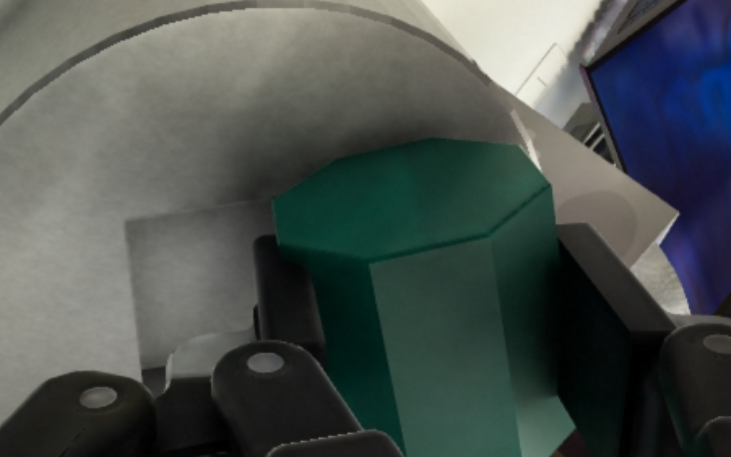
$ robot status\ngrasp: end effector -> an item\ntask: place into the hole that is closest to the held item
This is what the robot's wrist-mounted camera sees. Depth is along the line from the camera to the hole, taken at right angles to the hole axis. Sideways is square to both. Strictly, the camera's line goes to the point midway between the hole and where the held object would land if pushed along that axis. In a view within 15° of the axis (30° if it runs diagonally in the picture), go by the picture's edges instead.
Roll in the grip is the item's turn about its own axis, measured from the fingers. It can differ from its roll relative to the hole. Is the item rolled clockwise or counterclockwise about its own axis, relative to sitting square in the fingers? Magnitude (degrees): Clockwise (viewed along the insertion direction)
counterclockwise, 11°
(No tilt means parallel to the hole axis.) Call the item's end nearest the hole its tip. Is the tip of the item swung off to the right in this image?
Yes.
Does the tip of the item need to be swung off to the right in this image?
No.
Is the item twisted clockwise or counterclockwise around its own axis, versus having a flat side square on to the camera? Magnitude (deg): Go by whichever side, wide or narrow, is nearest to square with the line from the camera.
clockwise, 10°
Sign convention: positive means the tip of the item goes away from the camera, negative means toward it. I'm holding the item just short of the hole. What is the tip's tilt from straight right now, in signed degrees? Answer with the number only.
13
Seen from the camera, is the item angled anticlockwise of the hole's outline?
Yes
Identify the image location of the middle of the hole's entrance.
[245, 302]
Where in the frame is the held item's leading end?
[403, 258]
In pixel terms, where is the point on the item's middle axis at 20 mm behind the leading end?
[425, 315]
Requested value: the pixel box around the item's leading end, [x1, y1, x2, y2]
[325, 133, 475, 371]
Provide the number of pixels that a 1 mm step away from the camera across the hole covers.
4.5
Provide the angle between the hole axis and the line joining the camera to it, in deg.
40°
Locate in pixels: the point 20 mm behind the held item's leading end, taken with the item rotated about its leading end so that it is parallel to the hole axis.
[446, 333]
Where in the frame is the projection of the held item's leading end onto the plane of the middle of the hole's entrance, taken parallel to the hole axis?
[391, 237]
